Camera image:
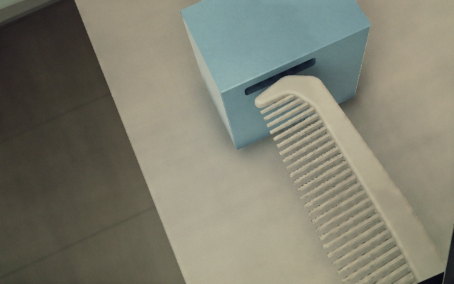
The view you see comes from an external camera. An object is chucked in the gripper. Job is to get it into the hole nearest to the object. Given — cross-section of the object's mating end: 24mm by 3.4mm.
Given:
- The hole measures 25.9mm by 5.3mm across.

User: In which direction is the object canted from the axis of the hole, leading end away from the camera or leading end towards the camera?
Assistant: away
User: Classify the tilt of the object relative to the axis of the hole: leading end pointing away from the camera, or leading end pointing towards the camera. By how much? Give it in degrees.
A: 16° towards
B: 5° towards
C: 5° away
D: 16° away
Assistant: C
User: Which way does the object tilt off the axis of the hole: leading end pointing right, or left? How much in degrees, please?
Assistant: 0°
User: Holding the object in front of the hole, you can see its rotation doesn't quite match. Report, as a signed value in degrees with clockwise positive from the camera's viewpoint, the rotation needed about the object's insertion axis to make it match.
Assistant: -6 degrees
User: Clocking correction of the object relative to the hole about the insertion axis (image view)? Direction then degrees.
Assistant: CCW 6 deg
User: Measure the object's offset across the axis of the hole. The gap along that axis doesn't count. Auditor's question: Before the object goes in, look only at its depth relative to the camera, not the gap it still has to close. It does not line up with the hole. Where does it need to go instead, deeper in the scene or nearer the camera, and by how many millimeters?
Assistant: Deeper in the scene, 2.8 mm
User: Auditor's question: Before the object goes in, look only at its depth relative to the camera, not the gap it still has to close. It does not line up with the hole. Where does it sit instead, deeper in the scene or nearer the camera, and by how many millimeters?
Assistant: Nearer the camera, 2.8 mm
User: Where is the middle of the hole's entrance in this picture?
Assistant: (280, 76)
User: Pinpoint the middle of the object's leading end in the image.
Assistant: (283, 78)
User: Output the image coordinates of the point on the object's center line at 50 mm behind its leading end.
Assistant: (356, 212)
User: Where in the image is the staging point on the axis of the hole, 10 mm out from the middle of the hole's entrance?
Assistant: (293, 101)
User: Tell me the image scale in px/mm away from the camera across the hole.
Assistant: 1.3
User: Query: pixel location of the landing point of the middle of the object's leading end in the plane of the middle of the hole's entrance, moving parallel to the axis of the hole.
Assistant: (279, 72)
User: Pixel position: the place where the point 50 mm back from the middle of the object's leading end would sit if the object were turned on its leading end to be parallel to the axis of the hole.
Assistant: (358, 215)
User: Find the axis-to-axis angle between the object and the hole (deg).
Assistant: 5°
